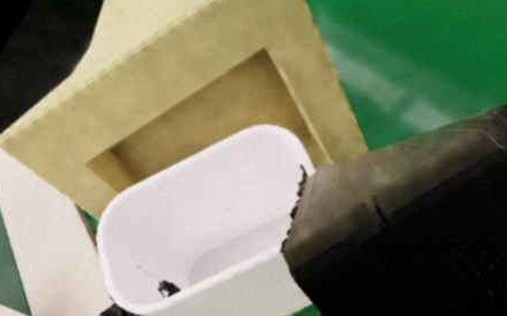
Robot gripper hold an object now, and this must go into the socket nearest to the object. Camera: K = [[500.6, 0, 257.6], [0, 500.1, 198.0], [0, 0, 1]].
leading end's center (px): [220, 198]
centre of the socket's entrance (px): [223, 164]
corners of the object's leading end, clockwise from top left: [106, 198], [264, 118], [307, 198], [190, 255]
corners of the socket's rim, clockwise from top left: [83, 164], [269, 43], [333, 165], [189, 253]
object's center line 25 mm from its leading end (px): [257, 294]
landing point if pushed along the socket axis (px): [212, 179]
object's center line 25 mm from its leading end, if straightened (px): [256, 282]
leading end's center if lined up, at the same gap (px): [231, 184]

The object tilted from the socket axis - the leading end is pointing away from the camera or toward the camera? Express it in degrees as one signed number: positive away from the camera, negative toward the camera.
-13

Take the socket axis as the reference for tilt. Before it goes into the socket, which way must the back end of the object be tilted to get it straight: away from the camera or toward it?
The back end must be tilted 13° toward the camera.

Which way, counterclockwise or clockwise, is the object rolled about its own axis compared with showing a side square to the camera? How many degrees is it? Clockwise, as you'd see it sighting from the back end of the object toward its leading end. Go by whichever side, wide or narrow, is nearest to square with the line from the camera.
counterclockwise, 11 degrees

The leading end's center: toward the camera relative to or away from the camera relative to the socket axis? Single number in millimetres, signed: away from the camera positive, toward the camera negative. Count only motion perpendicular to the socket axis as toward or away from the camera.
3

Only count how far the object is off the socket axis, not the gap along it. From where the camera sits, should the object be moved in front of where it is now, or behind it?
in front

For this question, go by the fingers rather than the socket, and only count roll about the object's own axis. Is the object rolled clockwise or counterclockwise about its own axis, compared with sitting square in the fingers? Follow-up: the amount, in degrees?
clockwise, 9 degrees

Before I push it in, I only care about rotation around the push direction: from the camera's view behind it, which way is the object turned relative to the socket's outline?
Clockwise

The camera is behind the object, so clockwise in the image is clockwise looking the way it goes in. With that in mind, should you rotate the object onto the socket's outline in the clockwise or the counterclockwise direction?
Rotate it in the counterclockwise direction.
